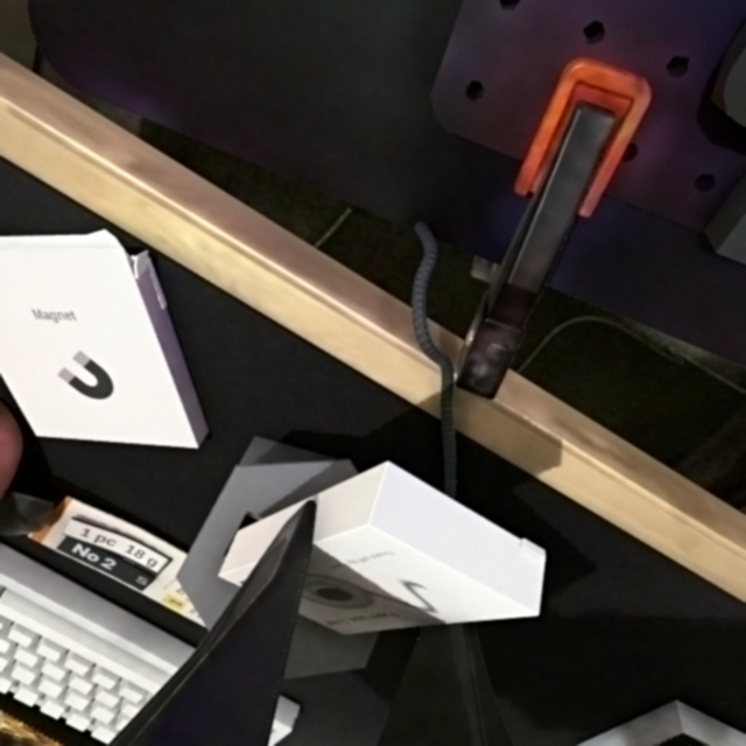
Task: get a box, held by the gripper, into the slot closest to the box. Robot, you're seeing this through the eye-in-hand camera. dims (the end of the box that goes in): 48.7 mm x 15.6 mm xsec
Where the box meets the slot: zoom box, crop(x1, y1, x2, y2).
crop(50, 306, 490, 746)
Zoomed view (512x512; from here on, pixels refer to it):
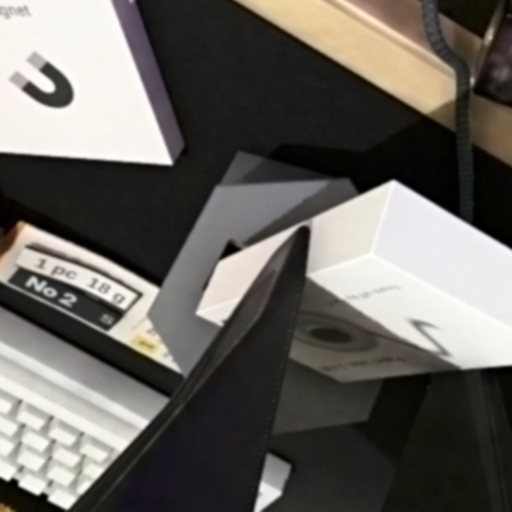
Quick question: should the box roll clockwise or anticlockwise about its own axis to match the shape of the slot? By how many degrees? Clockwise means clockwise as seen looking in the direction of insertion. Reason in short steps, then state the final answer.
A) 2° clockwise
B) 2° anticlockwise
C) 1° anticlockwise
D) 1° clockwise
Across its leading end, its midline runs from (271,350) to (290,297)
Matched to the slot, that would run from (270,350) to (291,297)
So it's rolled about 2° anticlockwise
Final answer: A
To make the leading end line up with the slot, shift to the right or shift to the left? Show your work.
Leading end at (281,323), slot at (290,300)
Gap along the axis ≈ 7.4 mm
Pushed straight in, it lands at (278,322)
Its miss has a component of 12.2 px to the left
Scale that way ≈ 3.38 px/mm
Offset = 12.2 / 3.38 = 3.6 mm
Final answer: right
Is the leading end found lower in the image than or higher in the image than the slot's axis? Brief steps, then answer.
Leading end at (281,323), slot at (290,300)
Gap along the axis ≈ 7.4 mm
Pushed straight in, it lands at (278,322)
Its miss has a component of 21.1 px toward the bottom of the picture
Scale that way ≈ 3.56 px/mm
Offset = 21.1 / 3.56 = 5.9 mm
Final answer: lower
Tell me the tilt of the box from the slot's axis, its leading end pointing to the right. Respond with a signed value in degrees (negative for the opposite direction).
-19
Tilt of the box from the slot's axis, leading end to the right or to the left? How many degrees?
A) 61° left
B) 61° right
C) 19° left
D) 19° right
C
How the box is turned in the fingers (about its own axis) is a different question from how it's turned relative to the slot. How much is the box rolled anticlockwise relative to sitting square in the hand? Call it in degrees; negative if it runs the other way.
2
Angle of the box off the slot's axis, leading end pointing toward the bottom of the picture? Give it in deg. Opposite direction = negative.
9
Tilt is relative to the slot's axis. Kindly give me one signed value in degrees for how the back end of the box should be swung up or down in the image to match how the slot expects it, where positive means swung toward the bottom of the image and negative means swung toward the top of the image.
+9°
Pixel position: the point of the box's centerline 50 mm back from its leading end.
(378,297)
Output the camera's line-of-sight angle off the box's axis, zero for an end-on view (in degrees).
27°
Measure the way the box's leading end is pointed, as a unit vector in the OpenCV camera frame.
[-0.55, 0.38, 0.75]
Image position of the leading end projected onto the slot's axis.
(294,301)
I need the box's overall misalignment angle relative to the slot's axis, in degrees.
21°
